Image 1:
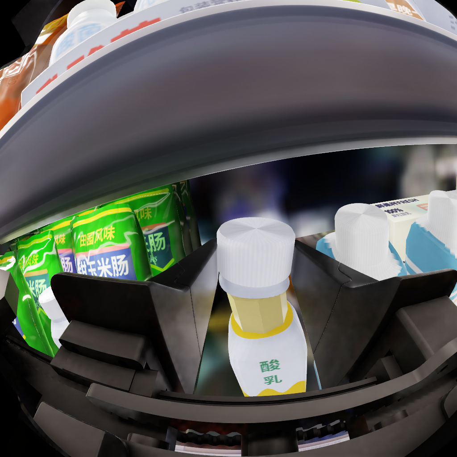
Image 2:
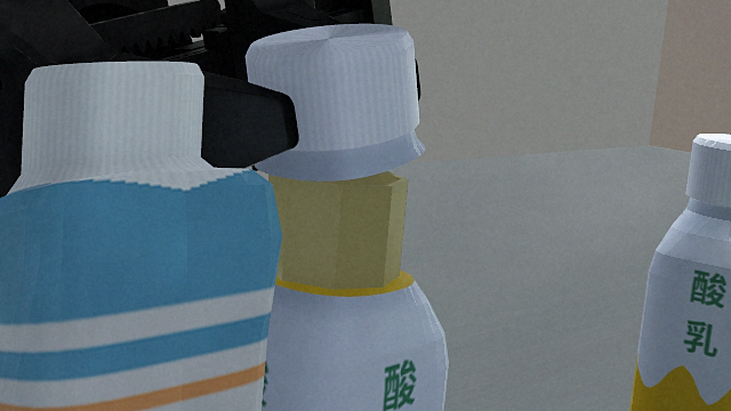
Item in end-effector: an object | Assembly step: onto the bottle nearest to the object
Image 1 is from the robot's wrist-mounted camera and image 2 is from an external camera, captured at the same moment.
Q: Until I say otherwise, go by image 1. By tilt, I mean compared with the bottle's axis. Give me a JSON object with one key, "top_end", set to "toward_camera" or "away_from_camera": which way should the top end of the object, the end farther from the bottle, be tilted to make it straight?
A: {"top_end": "away_from_camera"}

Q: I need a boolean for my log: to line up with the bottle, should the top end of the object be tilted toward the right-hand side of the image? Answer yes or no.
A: no
